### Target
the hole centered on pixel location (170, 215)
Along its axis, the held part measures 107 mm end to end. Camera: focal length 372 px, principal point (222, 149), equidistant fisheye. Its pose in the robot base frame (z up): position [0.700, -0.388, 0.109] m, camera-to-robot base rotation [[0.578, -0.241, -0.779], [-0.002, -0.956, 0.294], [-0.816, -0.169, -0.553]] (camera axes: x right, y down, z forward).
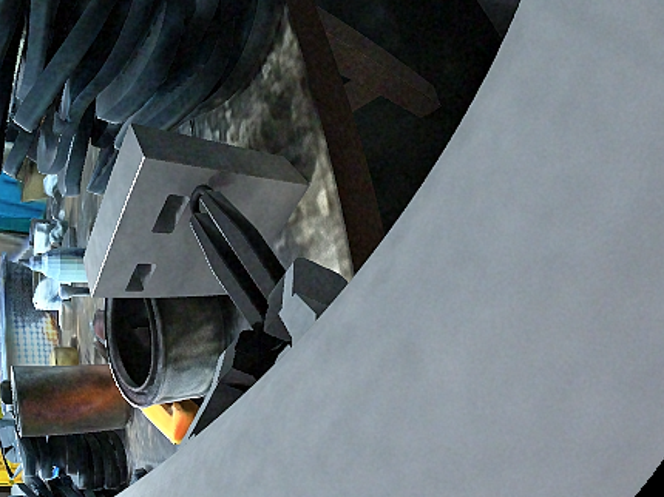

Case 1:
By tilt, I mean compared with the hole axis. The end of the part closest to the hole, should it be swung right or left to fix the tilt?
It should be swung right.
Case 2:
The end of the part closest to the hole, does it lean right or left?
It leans left.
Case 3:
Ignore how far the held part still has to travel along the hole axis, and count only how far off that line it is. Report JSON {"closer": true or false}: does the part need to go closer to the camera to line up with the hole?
{"closer": false}
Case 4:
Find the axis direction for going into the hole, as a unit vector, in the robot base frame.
[-0.68, 0.73, 0.00]
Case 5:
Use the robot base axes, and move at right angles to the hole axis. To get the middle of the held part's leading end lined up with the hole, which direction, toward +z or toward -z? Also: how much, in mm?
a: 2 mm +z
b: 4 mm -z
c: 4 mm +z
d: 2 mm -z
c
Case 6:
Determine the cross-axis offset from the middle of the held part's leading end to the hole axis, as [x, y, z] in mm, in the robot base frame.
[-10.7, -10.1, 4.5]
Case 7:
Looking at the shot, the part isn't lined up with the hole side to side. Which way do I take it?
Left
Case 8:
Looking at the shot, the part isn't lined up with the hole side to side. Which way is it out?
Right
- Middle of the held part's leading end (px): (194, 191)
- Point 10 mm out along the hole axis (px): (177, 231)
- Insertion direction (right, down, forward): [-0.40, -0.53, 0.75]
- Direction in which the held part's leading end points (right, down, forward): [-0.46, -0.53, 0.72]
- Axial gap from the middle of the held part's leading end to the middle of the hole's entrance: 2 mm
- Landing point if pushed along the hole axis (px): (192, 189)
